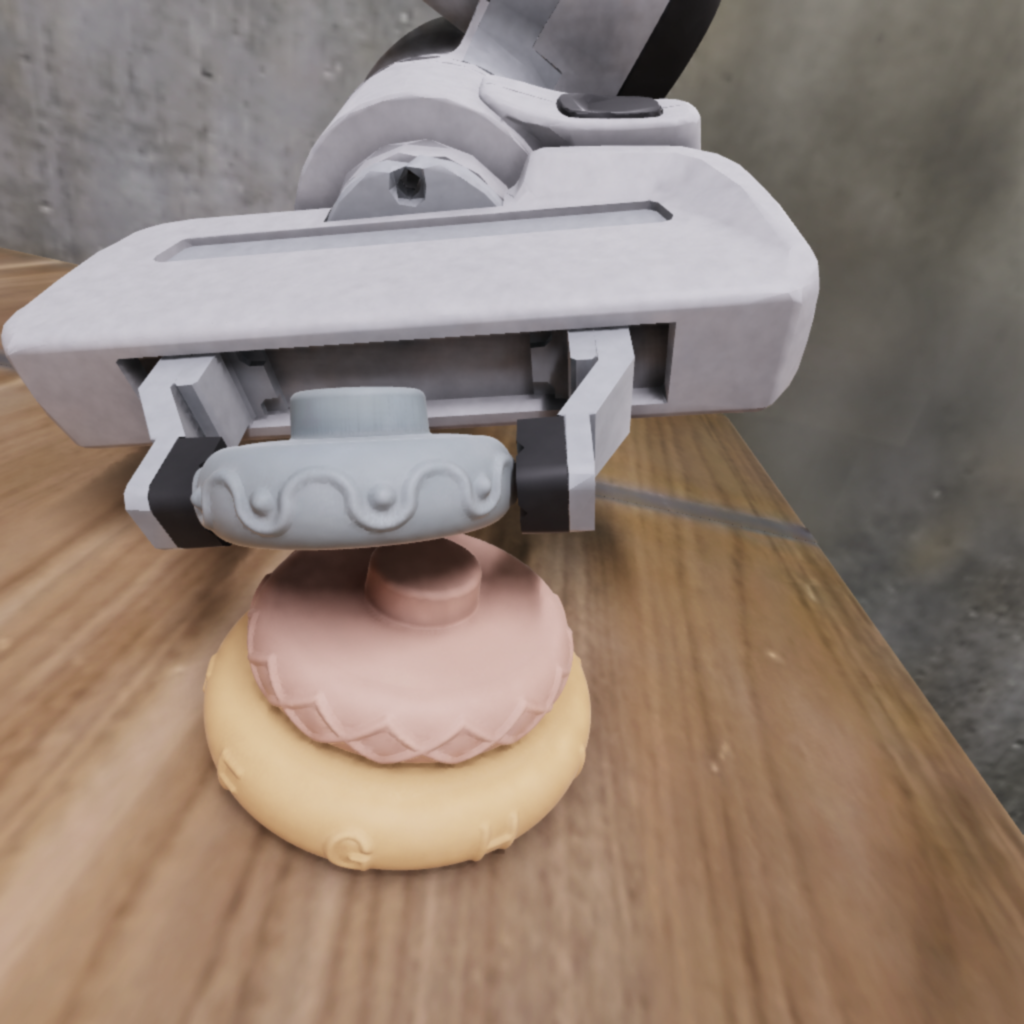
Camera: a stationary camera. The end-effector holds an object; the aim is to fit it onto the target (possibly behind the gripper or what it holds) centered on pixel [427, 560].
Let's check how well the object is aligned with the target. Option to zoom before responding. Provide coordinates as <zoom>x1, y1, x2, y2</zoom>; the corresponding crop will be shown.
<zoom>140, 280, 640, 780</zoom>
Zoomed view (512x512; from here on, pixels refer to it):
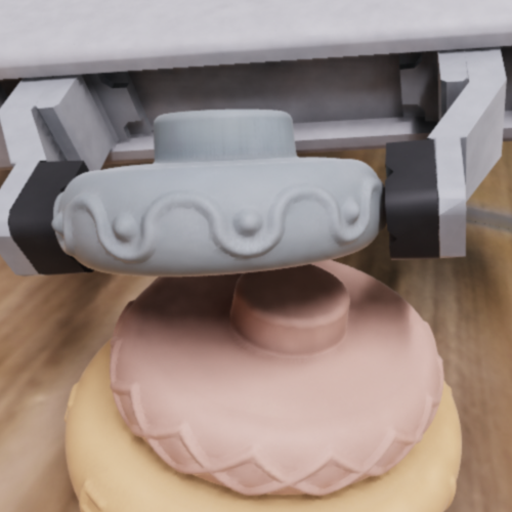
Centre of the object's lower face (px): [234, 252]
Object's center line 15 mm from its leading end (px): [228, 176]
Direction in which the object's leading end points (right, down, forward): [0.04, 0.99, 0.13]
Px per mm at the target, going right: 4.5
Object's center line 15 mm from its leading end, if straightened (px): [241, 183]
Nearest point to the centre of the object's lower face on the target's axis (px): [302, 237]
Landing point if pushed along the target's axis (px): [228, 306]
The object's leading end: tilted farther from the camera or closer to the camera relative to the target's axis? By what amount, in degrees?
22° closer
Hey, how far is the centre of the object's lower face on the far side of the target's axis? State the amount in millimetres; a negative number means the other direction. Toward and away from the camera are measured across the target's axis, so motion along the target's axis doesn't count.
-10.1
